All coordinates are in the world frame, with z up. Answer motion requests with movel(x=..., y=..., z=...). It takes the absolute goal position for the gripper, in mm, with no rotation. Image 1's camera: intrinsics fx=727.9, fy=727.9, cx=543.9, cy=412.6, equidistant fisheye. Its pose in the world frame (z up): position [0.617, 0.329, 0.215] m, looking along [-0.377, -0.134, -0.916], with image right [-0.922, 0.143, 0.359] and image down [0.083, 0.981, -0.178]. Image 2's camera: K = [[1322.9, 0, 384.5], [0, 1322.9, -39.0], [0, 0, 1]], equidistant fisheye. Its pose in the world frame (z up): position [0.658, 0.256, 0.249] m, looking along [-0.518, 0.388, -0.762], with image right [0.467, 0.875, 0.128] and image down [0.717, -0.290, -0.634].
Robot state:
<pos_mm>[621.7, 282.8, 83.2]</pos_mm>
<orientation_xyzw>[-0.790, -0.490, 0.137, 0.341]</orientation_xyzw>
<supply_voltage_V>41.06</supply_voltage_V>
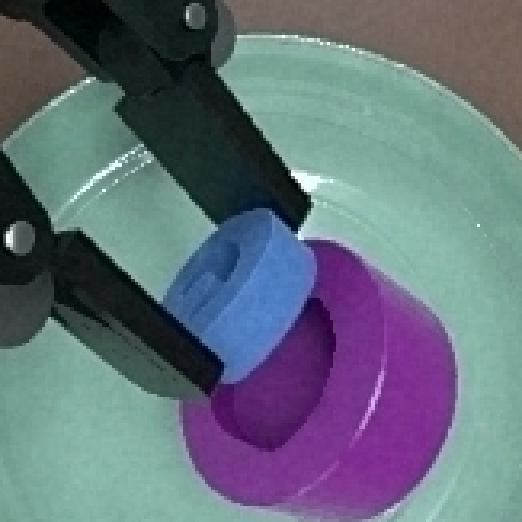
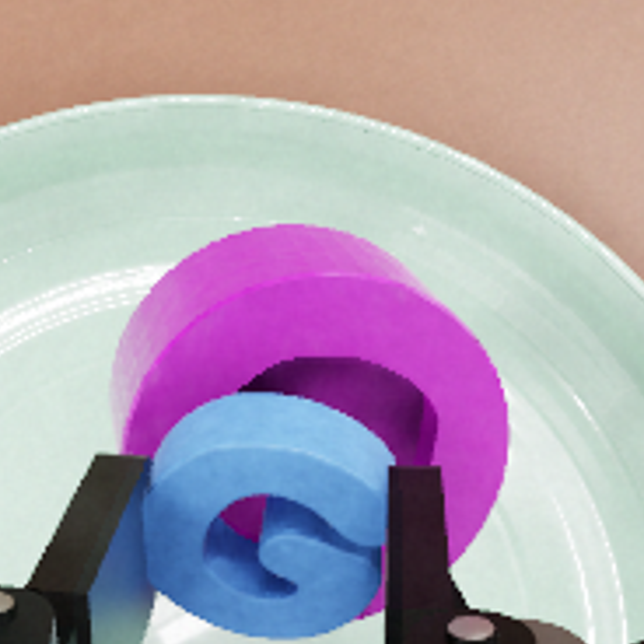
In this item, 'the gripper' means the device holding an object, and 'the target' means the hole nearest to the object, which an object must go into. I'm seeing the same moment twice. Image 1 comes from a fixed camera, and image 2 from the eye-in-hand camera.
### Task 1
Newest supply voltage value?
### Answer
41.06 V
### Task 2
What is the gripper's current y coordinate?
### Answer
282.8
